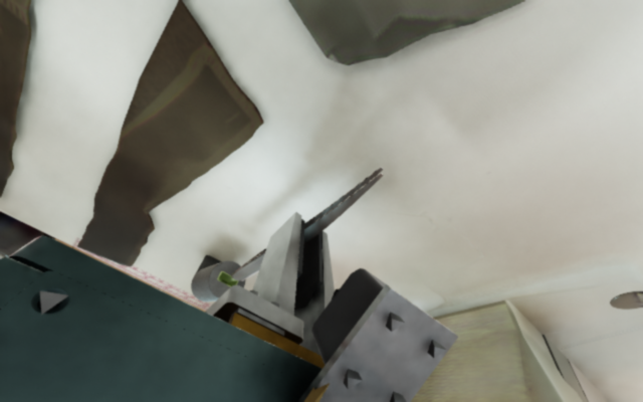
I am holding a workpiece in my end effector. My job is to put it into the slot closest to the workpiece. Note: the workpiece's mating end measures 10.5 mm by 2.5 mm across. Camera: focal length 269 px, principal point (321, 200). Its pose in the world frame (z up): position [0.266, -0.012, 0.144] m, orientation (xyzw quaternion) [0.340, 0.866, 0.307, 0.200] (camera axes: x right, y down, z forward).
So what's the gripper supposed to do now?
Swing the workpiece's back end 12.0 degrees toward the bottom of the picture and 5.4 degrees to the near side, pivoting on its leading end. Then slide it straight in.
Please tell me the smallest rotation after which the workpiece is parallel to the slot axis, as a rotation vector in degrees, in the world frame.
[-1, 13, -3]
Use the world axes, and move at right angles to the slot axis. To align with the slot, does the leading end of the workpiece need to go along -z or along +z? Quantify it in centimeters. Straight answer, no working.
-z, 0.05 cm
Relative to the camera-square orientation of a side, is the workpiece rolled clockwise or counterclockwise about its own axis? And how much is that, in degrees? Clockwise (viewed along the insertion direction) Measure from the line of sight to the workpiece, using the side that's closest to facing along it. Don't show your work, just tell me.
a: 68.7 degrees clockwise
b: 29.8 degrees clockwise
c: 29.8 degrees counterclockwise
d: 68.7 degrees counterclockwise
c
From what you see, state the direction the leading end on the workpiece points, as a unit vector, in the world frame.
[1.00, 0.06, -0.02]
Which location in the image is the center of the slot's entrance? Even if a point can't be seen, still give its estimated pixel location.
(228, 279)
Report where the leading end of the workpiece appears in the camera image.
(234, 279)
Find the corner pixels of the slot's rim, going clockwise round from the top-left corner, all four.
(222, 271), (237, 280), (233, 288), (217, 279)
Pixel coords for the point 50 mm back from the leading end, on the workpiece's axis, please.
(269, 254)
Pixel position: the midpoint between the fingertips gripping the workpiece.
(298, 236)
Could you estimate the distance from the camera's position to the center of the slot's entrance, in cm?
23.4 cm
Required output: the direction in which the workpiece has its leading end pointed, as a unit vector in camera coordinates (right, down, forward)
[-0.65, 0.49, 0.59]
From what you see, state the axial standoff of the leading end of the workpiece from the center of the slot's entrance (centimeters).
1.27 cm
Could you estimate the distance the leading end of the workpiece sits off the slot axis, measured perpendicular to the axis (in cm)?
0.06 cm
